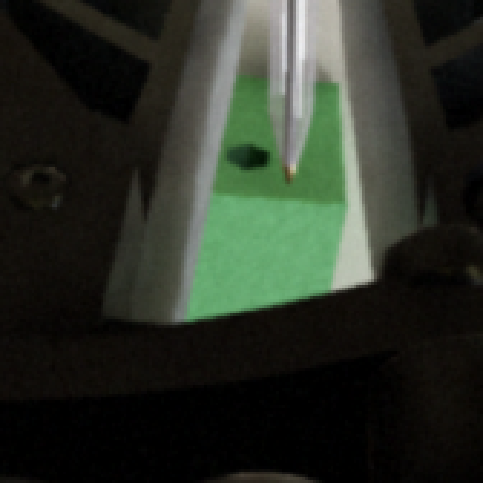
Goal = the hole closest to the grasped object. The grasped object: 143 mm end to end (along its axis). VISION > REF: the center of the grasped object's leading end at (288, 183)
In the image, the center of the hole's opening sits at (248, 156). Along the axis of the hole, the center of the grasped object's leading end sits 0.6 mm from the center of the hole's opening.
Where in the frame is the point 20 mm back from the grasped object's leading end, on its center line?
(291, 103)
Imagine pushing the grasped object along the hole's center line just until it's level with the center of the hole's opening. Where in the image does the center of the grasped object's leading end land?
(288, 186)
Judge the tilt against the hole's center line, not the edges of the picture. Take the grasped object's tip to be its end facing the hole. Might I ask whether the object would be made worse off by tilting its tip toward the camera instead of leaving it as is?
No
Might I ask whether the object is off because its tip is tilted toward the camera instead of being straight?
No
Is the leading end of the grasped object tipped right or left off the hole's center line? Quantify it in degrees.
4° right
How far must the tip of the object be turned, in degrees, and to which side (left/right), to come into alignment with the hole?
4 degrees, left
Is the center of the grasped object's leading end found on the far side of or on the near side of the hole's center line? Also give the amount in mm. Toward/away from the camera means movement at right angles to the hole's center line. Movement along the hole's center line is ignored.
7.8 mm to the near side
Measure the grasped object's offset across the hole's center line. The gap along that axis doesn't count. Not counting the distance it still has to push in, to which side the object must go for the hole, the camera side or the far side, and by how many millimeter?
To the far side, 7.8 mm.
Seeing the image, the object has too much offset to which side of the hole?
The right
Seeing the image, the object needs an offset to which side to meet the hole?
The left
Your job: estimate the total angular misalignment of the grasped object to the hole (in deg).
13
